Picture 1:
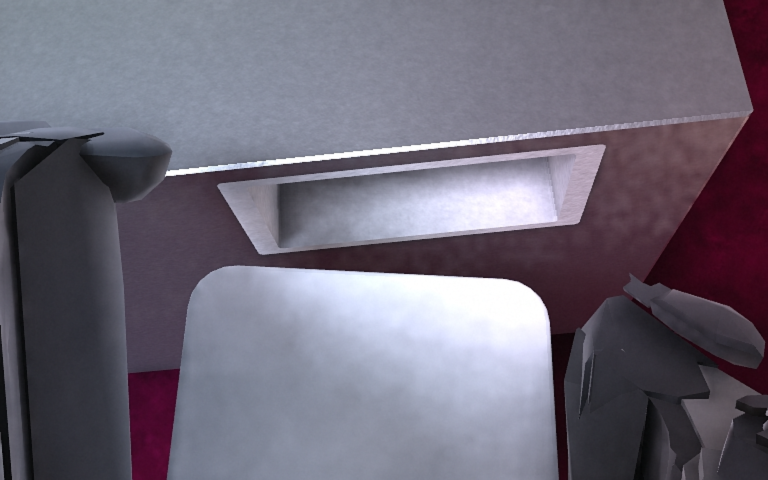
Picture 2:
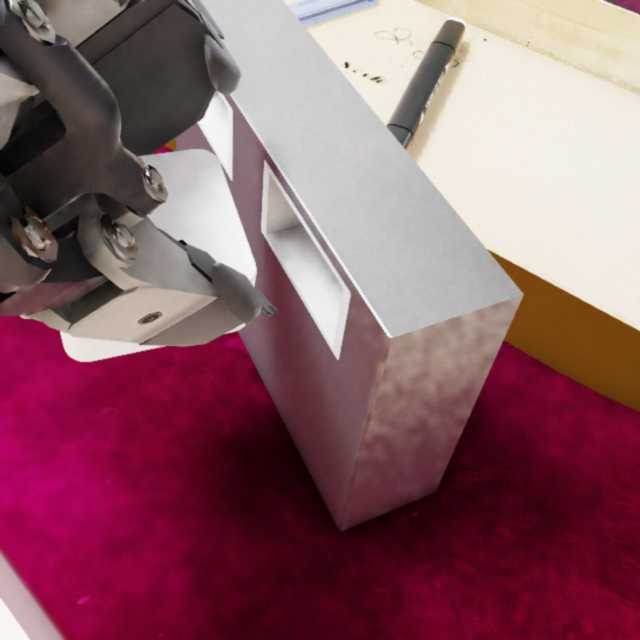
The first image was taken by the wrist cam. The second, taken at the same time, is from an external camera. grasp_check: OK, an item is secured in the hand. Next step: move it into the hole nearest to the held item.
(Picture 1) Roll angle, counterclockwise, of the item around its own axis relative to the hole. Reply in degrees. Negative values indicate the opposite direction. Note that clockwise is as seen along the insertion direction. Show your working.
Across its leading end, its midline runs from (217, 292) to (514, 306)
Matched to the hole, that would run from (221, 300) to (518, 298)
So it's rolled about 9° clockwise
So: -9
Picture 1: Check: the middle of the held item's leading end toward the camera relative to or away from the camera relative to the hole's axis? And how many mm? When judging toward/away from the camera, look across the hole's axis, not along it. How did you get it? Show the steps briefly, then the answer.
Picture 1: leading end at (367, 299), hole at (413, 205)
Picture 2: leading end at (234, 236), hole at (300, 258)
Let g be the gap along the axis, d the offset away from picture 1's camera, and s the offset to the right in picture 1
s ≈ -7.6 mm
In picture 1 it looks 12.0 mm out along the axis: 0.91 g + 0.41 d + 0.01 s = 12.0
In picture 2 it looks -10.0 mm across the axis (down is positive): 0.62 d + 0.79 s = -10.0
Solving: g = 16.2 mm, d = -6.4 mm
So: Toward, 6.4 mm
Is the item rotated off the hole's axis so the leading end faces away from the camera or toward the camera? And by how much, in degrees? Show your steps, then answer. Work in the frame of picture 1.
If it were straight, the item would be seen about 72° from end-on
It's seen about 71° from end-on
Its back end leans 72 - 71 = 1° toward the camera, so its leading end points away from the camera
So: Away, 1 degree
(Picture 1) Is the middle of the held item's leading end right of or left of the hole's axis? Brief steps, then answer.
Leading end at (367, 299), hole at (413, 205)
Gap along the axis ≈ 16.3 mm
Pushed straight in, it lands at (360, 191)
Its miss has a component of 52.3 px left
Scale that way ≈ 6.84 px/mm
Offset = 52.3 / 6.84 = 7.6 mm
So: Left
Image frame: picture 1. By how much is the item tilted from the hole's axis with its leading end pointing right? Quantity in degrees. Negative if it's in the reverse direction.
+5
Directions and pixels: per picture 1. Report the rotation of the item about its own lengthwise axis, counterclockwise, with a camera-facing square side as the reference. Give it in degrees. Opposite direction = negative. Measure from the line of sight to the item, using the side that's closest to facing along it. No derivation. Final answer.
-3
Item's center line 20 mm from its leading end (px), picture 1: (362, 450)
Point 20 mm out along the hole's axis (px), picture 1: (426, 334)
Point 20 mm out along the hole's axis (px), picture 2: (231, 277)
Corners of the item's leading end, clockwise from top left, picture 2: (216, 150), (260, 275), (252, 322), (212, 204)
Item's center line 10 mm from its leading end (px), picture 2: (196, 242)
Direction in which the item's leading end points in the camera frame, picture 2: [0.93, -0.20, 0.30]
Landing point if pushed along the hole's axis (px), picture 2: (291, 221)
